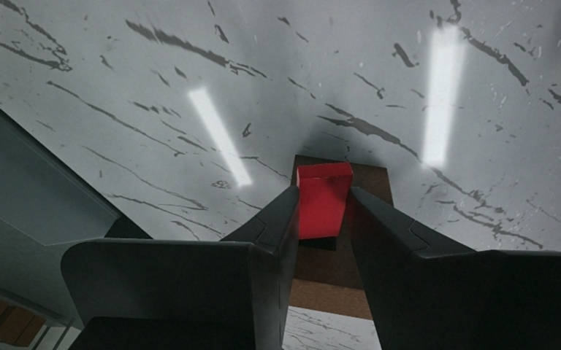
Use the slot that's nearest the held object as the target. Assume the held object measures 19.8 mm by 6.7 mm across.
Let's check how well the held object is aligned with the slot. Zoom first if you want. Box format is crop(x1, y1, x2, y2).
crop(260, 120, 390, 250)
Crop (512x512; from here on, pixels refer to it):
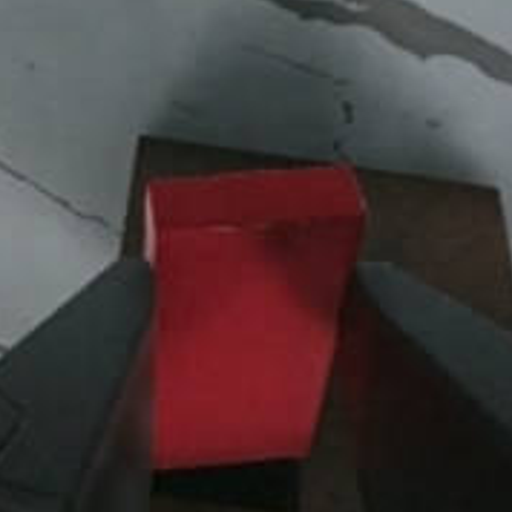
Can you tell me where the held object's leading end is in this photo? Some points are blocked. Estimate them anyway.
(223, 441)
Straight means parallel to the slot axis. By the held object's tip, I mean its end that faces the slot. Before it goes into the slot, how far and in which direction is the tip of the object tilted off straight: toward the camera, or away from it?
4° away from the camera
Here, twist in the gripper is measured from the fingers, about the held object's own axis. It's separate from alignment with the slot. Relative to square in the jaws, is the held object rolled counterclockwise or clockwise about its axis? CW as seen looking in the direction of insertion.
Counterclockwise
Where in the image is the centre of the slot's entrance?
(214, 474)
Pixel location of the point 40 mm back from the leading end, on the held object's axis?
(252, 222)
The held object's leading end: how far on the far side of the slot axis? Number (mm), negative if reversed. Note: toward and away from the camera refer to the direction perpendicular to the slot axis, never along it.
+0.6
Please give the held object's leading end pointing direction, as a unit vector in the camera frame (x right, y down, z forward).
[0.03, 0.67, 0.74]
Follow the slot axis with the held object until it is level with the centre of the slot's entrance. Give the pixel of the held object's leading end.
(214, 470)
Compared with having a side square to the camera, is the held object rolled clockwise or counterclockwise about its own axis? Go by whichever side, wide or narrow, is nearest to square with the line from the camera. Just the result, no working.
Counterclockwise
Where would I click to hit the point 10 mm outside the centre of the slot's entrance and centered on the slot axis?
(227, 429)
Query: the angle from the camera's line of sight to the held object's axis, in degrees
31 degrees
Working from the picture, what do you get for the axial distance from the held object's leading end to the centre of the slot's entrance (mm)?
6.5 mm
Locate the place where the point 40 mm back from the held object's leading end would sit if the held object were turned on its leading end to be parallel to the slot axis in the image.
(290, 208)
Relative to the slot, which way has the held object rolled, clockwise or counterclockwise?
Counterclockwise
